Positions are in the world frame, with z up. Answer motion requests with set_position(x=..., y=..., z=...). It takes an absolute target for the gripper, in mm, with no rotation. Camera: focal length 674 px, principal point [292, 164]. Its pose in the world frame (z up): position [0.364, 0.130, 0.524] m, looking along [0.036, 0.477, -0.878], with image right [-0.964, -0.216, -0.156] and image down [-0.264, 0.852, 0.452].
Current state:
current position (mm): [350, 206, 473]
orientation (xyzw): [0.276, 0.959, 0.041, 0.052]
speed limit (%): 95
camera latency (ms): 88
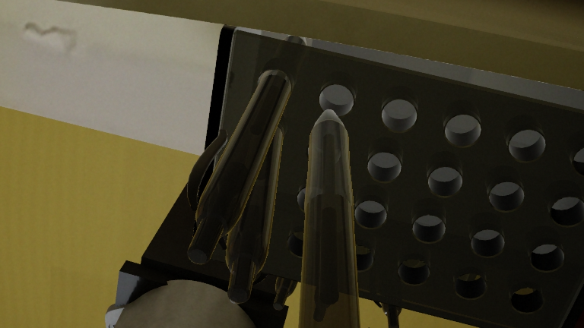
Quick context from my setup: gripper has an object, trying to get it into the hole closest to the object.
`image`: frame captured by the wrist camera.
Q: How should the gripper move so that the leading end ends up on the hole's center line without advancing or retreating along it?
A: set_position(x=349, y=210, z=473)

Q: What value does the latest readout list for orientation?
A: [0.276, 0.959, 0.041, 0.052]

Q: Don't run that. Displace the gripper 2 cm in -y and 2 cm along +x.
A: set_position(x=370, y=186, z=473)
